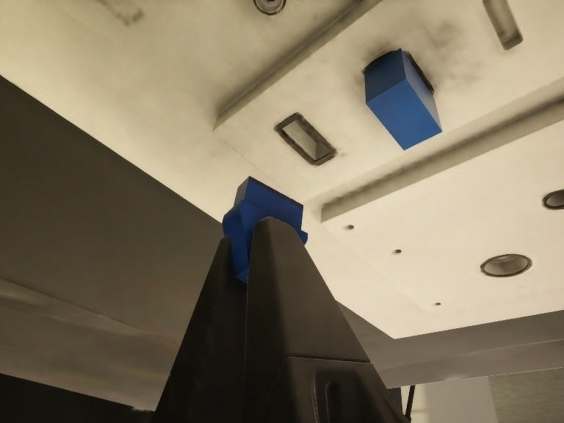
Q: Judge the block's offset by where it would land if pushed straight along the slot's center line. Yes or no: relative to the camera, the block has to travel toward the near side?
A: No

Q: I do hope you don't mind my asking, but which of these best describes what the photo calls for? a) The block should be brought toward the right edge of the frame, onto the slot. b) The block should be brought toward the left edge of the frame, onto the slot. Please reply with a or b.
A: a

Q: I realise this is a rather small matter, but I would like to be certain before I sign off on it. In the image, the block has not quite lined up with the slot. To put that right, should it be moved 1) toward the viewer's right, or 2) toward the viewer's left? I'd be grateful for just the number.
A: 1

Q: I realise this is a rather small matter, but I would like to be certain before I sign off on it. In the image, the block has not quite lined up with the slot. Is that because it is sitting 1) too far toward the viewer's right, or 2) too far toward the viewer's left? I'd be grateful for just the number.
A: 2

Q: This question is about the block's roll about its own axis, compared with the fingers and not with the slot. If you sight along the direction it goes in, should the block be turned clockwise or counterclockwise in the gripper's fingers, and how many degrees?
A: Clockwise, 13 degrees

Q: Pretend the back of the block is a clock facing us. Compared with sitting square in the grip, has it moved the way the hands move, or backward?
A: It has moved backward, 13°.

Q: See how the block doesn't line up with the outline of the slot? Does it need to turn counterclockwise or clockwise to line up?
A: clockwise
